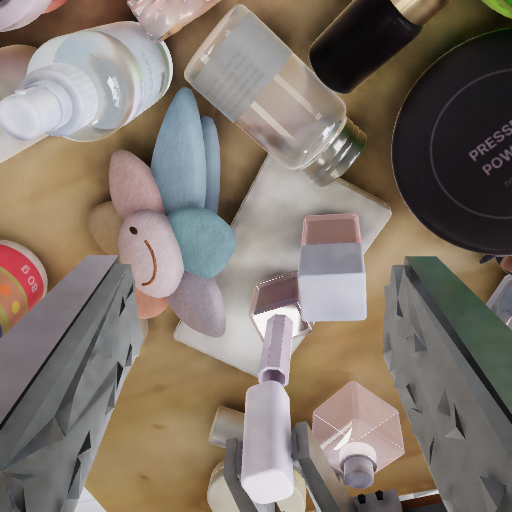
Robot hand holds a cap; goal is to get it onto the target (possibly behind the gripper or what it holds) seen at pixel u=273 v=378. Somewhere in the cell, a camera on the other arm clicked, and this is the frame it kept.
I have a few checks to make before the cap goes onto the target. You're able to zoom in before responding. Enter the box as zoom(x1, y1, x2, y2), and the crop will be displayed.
zoom(150, 250, 380, 480)
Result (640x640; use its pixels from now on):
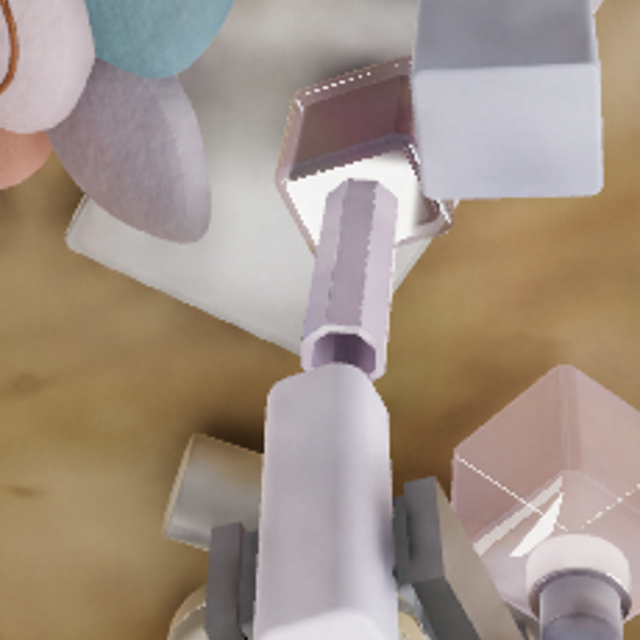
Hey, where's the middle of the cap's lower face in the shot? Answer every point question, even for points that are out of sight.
(327, 407)
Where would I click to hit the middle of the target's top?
(342, 357)
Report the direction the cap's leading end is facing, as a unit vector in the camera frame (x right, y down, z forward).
[0.02, -0.47, 0.88]
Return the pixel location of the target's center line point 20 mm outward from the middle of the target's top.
(330, 451)
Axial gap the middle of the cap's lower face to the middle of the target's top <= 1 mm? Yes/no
no
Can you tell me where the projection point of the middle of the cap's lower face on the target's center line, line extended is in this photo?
(333, 428)
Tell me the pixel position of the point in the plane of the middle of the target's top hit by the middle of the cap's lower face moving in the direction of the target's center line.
(337, 337)
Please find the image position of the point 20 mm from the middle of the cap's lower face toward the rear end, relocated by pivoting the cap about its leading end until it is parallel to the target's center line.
(312, 513)
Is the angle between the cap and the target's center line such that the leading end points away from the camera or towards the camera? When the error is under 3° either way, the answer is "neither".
neither
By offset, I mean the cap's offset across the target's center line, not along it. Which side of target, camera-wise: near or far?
Near.
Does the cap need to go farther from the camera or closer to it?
Farther from the camera, by 4 mm.
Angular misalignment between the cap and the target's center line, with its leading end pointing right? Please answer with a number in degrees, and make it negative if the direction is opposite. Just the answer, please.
-6
